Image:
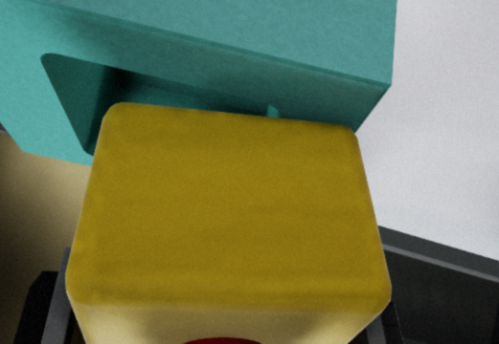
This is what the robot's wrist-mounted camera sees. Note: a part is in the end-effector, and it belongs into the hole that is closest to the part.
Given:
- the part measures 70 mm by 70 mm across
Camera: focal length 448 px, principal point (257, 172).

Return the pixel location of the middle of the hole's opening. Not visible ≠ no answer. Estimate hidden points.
(166, 135)
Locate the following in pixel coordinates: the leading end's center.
(223, 179)
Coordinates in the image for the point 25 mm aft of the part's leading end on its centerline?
(222, 247)
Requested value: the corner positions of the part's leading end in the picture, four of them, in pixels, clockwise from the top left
(114, 96), (350, 121), (294, 234), (125, 224)
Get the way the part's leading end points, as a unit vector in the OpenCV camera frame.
[-0.04, -0.79, 0.61]
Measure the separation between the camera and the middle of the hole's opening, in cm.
16.2 cm
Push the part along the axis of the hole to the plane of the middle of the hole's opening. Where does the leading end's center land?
(231, 143)
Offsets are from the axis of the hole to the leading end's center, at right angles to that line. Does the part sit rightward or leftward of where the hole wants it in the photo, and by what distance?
Rightward, 22 mm
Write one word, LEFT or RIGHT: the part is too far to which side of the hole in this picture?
RIGHT
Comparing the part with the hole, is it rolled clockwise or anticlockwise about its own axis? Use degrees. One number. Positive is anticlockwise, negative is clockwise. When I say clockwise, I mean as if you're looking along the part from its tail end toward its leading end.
-1
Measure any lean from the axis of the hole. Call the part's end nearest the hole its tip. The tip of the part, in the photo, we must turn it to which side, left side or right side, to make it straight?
right
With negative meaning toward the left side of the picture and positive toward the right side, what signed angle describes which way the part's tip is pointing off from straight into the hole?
-8°
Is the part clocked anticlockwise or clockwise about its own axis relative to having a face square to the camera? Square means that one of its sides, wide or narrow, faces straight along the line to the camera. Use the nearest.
clockwise
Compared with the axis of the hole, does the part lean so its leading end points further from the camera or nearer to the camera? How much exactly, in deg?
further, 16°
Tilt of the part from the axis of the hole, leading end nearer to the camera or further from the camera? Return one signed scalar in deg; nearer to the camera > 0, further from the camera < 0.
-16
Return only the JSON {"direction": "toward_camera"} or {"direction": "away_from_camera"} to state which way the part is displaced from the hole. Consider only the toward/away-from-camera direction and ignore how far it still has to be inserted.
{"direction": "toward_camera"}
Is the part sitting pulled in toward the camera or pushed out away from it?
Pulled in toward the camera, 8 mm.
